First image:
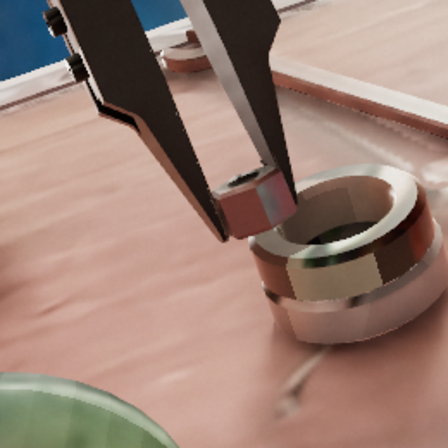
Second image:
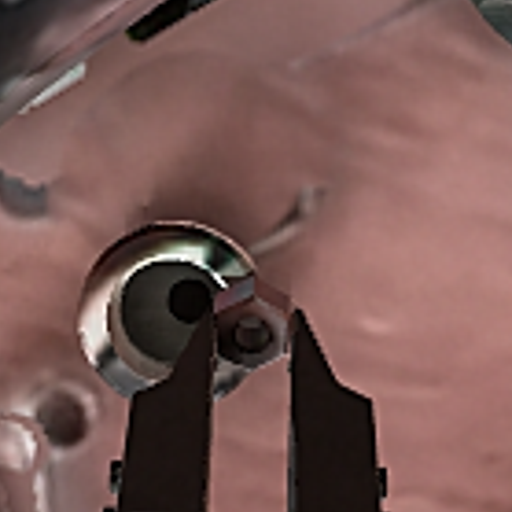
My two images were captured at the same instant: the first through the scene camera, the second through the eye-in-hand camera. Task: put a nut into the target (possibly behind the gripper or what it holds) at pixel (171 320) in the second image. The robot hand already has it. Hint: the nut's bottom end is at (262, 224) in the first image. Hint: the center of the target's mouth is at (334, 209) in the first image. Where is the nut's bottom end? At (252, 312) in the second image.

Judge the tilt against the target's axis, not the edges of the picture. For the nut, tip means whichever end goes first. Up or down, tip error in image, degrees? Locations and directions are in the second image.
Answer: Up 17°
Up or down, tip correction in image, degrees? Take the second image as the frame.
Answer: Down 17°
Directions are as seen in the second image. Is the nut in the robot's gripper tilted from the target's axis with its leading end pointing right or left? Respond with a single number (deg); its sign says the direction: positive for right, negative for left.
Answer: -1
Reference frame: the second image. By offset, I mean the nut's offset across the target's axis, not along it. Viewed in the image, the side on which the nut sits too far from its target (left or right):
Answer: Right
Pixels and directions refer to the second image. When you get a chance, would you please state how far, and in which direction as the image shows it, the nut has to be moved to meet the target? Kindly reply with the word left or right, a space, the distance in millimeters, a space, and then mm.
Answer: left 16.0 mm
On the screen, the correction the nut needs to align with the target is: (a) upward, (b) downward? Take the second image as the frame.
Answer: (b) downward
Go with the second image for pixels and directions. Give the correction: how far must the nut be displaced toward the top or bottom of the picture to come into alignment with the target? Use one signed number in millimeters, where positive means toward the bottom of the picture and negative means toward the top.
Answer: +2.5 mm
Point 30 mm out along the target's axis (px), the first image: (296, 81)
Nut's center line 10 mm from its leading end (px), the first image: (243, 179)
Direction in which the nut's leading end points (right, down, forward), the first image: [0.38, 0.89, 0.24]
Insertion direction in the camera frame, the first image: [0.26, 0.82, 0.50]
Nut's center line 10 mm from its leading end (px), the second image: (251, 336)
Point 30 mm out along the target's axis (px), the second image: (153, 349)
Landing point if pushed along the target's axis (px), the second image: (252, 308)
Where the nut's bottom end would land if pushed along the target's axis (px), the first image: (270, 246)
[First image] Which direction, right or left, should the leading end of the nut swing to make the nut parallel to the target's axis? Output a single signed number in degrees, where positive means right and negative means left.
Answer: -5
